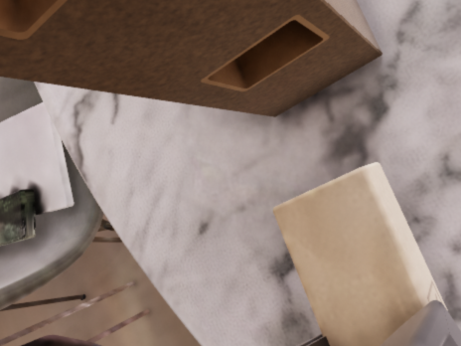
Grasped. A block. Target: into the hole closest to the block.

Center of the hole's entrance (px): (267, 58)
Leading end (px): (326, 183)
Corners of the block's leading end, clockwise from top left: (269, 208), (363, 165), (379, 160), (297, 198)
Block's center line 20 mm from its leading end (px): (361, 264)
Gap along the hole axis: 0.0341 m
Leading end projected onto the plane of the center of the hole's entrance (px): (275, 61)
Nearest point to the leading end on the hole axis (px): (319, 185)
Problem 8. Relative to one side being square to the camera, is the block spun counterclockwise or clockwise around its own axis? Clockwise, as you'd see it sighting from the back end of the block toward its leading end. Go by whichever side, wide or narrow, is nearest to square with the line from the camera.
Counterclockwise
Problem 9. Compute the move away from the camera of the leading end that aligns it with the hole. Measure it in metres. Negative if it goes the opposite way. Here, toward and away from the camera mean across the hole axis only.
-0.0032
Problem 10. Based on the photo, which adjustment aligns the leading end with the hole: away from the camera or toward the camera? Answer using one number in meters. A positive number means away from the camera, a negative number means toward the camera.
-0.0032
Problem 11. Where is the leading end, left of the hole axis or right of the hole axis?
Right
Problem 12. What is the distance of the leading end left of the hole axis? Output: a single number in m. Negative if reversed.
-0.0017
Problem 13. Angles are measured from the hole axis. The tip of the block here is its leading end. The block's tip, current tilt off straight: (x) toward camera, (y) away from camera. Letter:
x
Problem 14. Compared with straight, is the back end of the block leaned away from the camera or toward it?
Away from the camera
